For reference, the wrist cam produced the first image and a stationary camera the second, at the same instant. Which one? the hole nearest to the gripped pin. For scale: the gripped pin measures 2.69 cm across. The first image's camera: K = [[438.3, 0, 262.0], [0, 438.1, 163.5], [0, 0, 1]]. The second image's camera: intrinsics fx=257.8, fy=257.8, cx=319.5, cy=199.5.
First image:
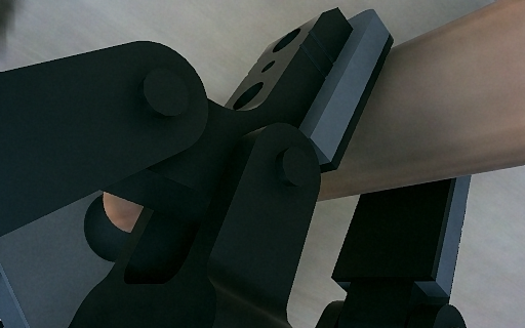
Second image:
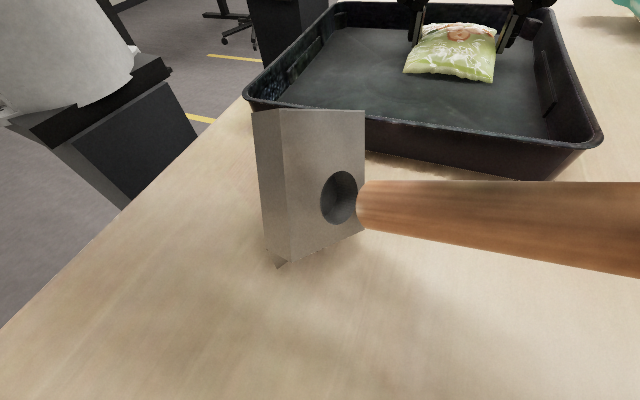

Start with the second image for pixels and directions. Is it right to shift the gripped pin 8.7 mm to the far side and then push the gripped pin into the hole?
Not yet. That move goes the wrong way. Swing the gripped pin's tail end 5° toward the bottom of the picture, pivoting on its leading end. Move the gripped pin 8.7 mm to the near side. Then guide it straight in.
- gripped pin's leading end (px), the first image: (134, 200)
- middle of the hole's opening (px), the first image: (119, 225)
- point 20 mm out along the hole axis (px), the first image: (143, 219)
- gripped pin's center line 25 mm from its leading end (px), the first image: (163, 191)
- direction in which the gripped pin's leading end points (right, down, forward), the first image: [-0.64, 0.19, 0.74]
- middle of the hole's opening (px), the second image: (340, 198)
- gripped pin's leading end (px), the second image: (369, 204)
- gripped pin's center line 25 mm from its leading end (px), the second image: (412, 208)
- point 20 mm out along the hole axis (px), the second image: (369, 204)
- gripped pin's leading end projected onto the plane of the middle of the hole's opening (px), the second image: (350, 200)
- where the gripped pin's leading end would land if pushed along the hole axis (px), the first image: (117, 205)
